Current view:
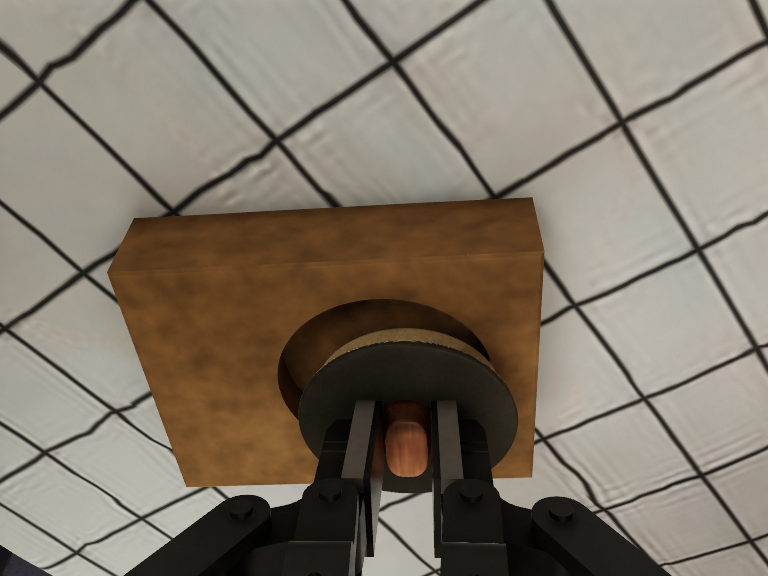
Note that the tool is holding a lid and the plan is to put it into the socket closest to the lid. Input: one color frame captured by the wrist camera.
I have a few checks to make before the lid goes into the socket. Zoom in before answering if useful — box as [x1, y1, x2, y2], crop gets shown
[250, 126, 700, 576]
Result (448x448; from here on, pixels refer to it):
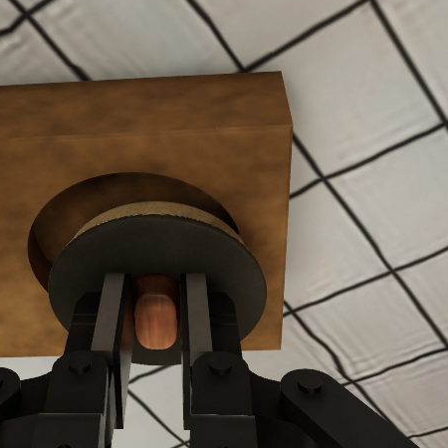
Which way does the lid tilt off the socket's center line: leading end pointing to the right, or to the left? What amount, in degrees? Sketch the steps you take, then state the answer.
Leading end at (157, 268)
20 mm back along its center line: (155, 323)
If it were straight, that would be at (157, 323)
The difference has a component of 1.4 px to the left
At about 3.77 px/mm, that's 1.4 / 3.77 = 0.4 mm
Its rear end leans asin(0.4 / 20) = 1° that way, so its leading end points to the right
Final answer: right, 1°
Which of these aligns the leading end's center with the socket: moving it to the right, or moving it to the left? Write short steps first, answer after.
Leading end at (157, 268), socket at (134, 255)
Gap along the axis ≈ 3.1 mm
Pushed straight in, it lands at (157, 261)
Its miss has a component of 23.3 px to the right
Scale that way ≈ 3.48 px/mm
Offset = 23.3 / 3.48 = 6.7 mm
Final answer: left
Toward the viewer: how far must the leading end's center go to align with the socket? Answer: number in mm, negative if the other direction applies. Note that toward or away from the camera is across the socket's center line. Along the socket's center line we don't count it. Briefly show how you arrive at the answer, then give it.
Leading end at (157, 268), socket at (134, 255)
Gap along the axis ≈ 3.1 mm
Pushed straight in, it lands at (157, 261)
Its miss has a component of 4.9 px away from the viewer
Scale that way ≈ 2.47 px/mm
Offset = 4.9 / 2.47 = 2.0 mm
Final answer: 2.0
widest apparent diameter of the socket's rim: 215 px
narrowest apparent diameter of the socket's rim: 153 px
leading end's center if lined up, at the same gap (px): (134, 263)
